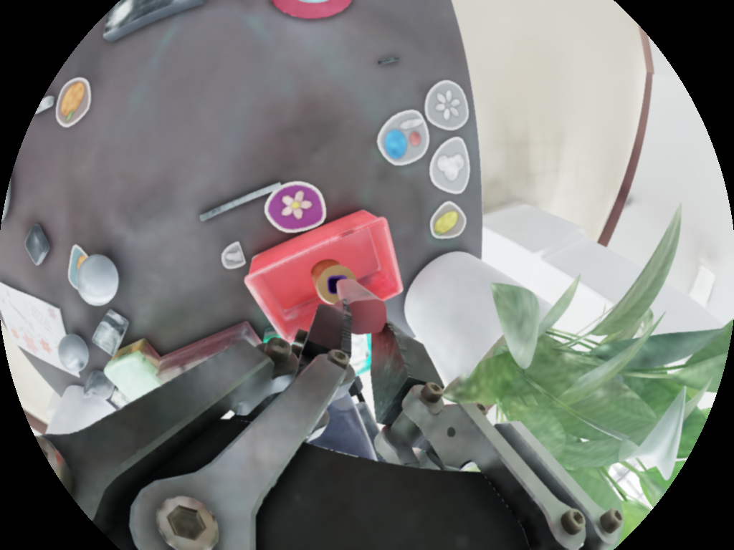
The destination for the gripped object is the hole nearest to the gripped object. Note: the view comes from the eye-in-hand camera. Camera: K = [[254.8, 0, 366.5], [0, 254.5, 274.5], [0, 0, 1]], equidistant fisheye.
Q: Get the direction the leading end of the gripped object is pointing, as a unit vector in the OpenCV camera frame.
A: [-0.15, -0.05, 0.99]
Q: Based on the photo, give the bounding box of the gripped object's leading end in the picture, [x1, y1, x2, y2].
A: [336, 278, 355, 295]
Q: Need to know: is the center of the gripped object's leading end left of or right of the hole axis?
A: right
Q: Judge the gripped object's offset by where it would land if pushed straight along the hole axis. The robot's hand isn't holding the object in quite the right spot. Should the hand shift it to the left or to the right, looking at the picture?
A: It should shift it to the left.
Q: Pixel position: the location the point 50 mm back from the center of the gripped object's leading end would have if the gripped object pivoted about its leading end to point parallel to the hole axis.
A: (359, 282)
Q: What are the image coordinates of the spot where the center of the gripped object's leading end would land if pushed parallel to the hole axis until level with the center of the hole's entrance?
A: (341, 288)
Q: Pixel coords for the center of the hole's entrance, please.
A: (337, 284)
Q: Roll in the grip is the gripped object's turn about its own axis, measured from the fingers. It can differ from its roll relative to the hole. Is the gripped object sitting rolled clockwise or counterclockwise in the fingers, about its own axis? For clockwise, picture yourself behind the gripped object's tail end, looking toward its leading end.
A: counterclockwise
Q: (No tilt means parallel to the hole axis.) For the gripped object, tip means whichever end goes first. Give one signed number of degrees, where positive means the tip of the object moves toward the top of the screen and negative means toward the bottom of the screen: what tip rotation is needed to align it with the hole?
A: -10
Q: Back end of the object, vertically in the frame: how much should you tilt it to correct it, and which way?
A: 10°, up
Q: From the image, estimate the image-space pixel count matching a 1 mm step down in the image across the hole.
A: 1.0
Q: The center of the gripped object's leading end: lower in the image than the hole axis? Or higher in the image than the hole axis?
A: lower
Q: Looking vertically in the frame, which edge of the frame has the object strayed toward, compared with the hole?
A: The bottom edge
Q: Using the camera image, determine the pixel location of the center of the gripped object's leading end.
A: (345, 287)
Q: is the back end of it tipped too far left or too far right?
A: left
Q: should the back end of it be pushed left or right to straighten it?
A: right
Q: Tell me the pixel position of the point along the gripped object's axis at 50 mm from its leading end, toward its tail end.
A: (351, 294)
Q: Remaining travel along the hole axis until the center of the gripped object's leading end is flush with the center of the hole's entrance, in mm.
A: Unclear when looking along the axis: roughly 7 to 32 mm. A side view would help.
